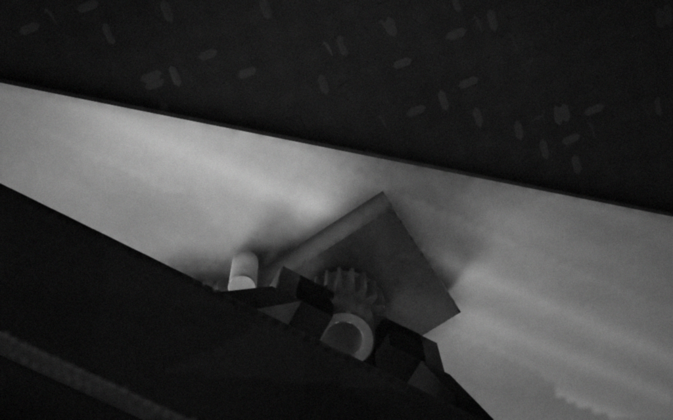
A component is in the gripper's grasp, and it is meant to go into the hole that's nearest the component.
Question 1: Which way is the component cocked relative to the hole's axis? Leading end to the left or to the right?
right

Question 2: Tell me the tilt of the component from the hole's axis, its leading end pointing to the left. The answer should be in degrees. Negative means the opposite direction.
-5

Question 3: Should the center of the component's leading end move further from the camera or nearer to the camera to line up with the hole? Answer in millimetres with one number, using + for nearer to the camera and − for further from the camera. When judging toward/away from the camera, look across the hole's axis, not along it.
-3

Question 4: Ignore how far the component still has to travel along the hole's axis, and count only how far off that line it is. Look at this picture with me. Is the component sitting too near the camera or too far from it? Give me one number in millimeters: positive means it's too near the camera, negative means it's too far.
+3 mm

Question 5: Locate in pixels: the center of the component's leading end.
[343, 305]

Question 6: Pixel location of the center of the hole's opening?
[342, 311]

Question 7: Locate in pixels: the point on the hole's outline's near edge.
[333, 271]

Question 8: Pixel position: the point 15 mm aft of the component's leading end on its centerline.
[343, 330]

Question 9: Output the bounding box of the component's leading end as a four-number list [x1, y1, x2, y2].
[302, 267, 384, 343]

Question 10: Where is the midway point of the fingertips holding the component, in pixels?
[343, 324]

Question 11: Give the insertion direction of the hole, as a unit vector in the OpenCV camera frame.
[-0.08, -0.29, 0.95]

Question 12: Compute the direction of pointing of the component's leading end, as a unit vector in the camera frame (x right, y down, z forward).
[0.01, -0.28, 0.96]

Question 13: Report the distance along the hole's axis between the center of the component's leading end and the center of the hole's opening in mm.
3 mm

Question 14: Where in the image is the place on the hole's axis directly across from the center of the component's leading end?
[343, 315]

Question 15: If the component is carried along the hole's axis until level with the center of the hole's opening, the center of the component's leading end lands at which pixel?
[342, 301]
